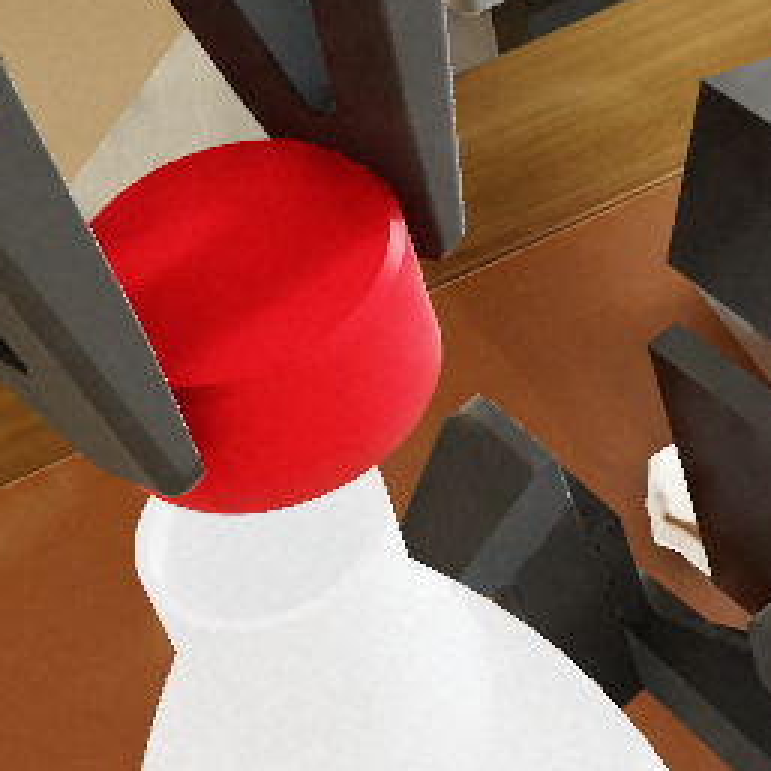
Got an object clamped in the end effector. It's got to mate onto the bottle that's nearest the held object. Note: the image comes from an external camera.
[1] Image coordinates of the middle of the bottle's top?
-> [259, 524]

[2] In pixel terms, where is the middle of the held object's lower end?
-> [270, 379]

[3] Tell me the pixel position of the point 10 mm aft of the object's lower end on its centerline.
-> [240, 301]

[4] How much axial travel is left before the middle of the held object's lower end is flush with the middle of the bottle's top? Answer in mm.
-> 16.2 mm

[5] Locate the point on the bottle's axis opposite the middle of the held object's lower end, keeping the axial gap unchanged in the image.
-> [215, 411]

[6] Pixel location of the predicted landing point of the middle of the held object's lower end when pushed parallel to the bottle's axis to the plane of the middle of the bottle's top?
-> [311, 493]

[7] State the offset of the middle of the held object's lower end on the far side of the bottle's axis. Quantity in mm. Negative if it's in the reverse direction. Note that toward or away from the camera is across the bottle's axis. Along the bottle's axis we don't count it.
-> 1.3

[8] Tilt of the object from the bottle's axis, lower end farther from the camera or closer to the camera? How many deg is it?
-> 0°

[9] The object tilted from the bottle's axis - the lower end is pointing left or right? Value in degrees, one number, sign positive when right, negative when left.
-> 1

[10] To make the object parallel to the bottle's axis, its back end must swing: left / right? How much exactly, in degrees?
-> 1° right

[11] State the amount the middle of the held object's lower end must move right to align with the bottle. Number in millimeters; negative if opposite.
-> -5.6

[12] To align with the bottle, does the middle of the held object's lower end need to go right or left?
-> left
